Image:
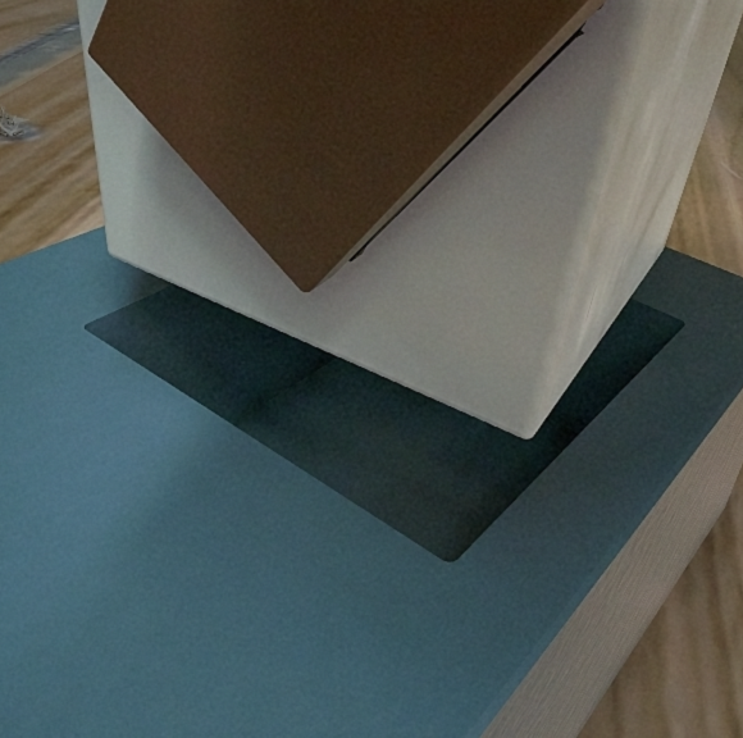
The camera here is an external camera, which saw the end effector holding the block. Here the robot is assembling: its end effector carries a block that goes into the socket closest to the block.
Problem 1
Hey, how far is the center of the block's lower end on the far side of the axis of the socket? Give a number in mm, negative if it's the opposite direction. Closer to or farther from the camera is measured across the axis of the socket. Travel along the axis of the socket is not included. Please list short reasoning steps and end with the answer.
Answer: Lower end at (421, 254), socket at (407, 324)
Gap along the axis ≈ 8.0 mm
Pushed straight in, it lands at (418, 305)
Its miss has a component of 19.9 px away from the camera
Scale that way ≈ 4.16 px/mm
Offset = 19.9 / 4.16 = 4.8 mm
Final answer: 4.8
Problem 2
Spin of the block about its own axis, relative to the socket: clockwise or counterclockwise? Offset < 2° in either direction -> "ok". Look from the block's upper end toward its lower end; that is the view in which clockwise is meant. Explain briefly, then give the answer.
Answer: Across its lower end, its midline runs from (253, 187) to (609, 329)
Matched to the socket, that would run from (276, 179) to (595, 345)
So it's rolled about 10° counterclockwise
Final answer: Counterclockwise
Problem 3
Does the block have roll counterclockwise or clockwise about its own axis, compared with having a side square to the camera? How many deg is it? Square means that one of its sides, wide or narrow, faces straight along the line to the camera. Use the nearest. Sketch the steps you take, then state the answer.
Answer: Across its lower end, its midline runs from (253, 187) to (609, 329)
Square to the camera, that would run from (210, 222) to (618, 284)
So it's rolled about 26° clockwise
Final answer: Clockwise, 26°
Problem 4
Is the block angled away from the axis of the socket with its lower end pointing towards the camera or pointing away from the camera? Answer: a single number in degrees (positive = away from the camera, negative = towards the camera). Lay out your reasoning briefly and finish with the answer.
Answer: If it were straight, the block would be seen about 60° from end-on
It's seen about 61° from end-on
Its upper end leans 61 - 60 = 1° away from the camera, so its lower end points towards the camera
Final answer: -1
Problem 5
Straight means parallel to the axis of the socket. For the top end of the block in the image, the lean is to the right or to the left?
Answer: right
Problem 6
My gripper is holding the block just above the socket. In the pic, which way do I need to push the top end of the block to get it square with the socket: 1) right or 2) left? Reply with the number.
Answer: 2
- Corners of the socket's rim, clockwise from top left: (80, 326), (382, 190), (687, 322), (451, 565)
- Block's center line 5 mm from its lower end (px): (425, 220)
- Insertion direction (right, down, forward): [-0.11, 0.79, 0.61]
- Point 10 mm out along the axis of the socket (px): (409, 259)
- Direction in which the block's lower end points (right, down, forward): [-0.19, 0.79, 0.58]
